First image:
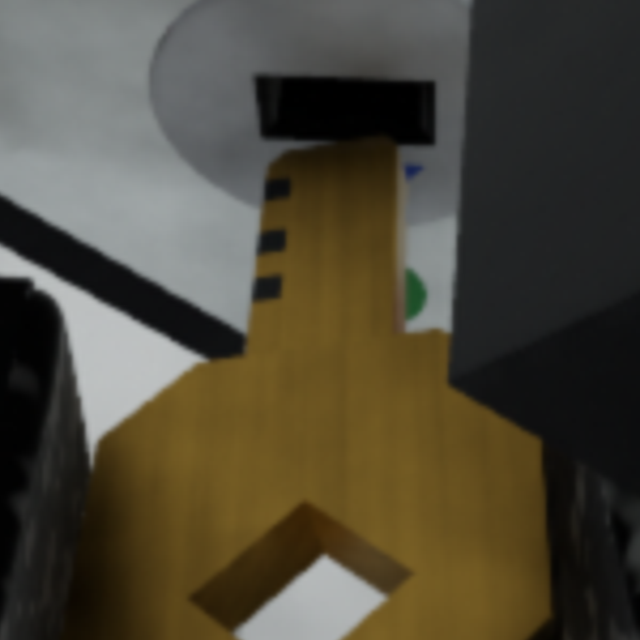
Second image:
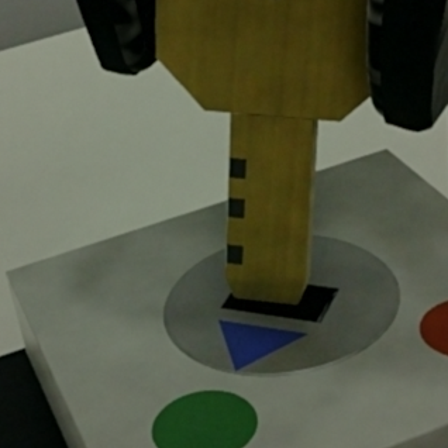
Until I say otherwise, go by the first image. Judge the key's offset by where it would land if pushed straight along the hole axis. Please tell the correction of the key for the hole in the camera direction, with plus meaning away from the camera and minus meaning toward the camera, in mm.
-3 mm
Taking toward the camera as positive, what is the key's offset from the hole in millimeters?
-3 mm
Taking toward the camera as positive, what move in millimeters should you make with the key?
3 mm
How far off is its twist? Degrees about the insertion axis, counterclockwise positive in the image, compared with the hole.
+11
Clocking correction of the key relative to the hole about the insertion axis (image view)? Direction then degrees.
CW 11 deg
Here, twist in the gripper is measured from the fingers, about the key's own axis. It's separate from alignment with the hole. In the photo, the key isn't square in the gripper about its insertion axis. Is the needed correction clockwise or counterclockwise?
Clockwise
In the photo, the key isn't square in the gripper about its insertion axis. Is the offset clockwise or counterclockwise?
Counterclockwise
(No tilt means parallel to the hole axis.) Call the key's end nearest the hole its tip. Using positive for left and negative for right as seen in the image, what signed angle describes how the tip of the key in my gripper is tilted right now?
2°
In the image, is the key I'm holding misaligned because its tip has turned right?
No
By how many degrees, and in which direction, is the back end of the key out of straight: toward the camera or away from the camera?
15°, toward the camera
